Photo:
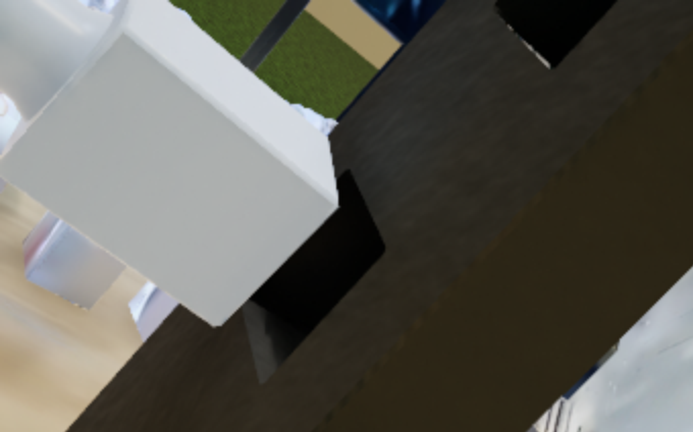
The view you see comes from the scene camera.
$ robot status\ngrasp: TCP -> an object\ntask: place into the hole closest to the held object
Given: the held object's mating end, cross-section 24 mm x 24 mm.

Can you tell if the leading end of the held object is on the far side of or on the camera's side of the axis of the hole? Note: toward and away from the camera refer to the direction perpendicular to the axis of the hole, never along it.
Far side
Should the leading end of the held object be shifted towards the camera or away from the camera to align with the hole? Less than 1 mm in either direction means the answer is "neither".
Towards
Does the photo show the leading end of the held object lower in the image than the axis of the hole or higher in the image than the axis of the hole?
Higher
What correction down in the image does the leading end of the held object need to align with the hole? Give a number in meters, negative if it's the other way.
0.002
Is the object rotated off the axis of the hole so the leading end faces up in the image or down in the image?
Down
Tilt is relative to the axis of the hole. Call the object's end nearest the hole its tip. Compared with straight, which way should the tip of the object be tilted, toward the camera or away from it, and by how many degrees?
Away from the camera, 6.5°
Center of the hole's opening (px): [306, 271]
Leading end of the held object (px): [277, 230]
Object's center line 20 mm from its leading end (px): [156, 136]
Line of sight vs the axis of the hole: 64.7°
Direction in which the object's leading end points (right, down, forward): [0.67, 0.56, 0.48]
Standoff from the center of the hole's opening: 0.005 m
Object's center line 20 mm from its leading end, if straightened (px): [153, 147]
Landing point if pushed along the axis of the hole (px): [305, 249]
